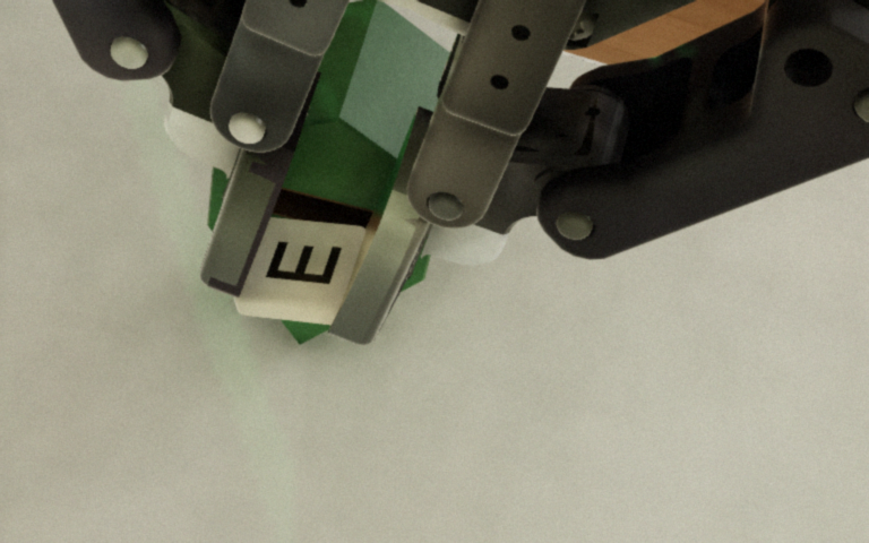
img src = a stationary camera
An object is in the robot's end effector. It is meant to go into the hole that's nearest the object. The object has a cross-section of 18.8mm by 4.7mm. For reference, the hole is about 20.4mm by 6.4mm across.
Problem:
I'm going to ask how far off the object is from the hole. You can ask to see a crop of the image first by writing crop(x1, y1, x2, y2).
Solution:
crop(220, 170, 410, 360)
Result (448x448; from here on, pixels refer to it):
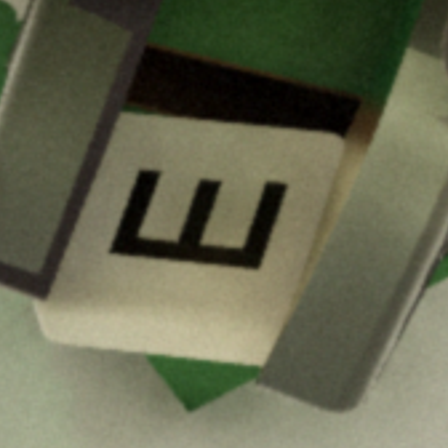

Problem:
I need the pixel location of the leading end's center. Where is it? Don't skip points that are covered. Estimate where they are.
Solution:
[230, 138]

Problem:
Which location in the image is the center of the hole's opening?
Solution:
[242, 100]

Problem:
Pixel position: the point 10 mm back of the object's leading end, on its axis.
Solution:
[193, 242]

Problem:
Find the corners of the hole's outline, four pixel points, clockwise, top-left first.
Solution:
[109, 36], [384, 106], [372, 163], [102, 94]

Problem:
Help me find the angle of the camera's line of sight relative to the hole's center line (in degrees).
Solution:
49

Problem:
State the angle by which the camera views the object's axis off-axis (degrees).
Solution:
51

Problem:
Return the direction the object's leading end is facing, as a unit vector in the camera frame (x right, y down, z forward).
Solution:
[0.21, -0.75, 0.63]

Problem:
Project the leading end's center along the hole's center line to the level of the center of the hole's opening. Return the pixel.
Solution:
[242, 99]

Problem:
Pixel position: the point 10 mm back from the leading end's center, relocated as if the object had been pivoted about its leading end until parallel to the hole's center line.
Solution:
[197, 241]

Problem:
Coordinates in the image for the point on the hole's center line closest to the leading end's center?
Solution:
[229, 139]

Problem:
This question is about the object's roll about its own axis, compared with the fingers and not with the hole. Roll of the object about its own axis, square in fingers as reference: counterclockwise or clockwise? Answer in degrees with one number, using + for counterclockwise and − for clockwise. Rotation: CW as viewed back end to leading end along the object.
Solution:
23

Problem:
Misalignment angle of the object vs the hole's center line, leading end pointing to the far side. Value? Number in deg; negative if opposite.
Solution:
-1

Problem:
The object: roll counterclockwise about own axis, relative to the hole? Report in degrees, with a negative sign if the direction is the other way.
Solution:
15

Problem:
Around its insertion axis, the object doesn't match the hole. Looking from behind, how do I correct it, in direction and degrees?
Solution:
Clockwise by 15°
